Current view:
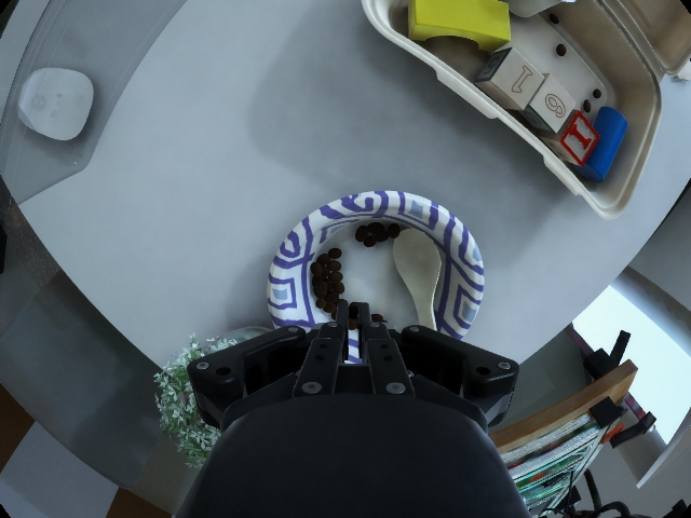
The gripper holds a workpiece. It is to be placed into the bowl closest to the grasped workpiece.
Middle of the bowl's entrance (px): x=379, y=305
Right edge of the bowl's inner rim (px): x=473, y=291
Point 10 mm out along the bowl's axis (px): x=381, y=314
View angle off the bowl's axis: 33 degrees
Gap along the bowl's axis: 7.2 mm
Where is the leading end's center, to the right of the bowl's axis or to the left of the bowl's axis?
Left
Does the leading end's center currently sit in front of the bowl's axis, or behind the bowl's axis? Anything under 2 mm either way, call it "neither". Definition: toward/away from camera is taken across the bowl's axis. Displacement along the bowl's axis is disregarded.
In front
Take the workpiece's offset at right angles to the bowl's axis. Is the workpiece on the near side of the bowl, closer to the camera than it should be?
Yes
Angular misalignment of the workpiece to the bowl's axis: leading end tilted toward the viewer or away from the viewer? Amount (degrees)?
Can't tell exactly from this view: somewhere between 3 degrees away and 32 degrees away. I'd look again from closer, or from another side.
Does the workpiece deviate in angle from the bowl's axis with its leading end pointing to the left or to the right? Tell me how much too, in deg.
Hard to tell from this view: somewhere between 18 degrees left and 12 degrees right. A closer look or another angle would help.
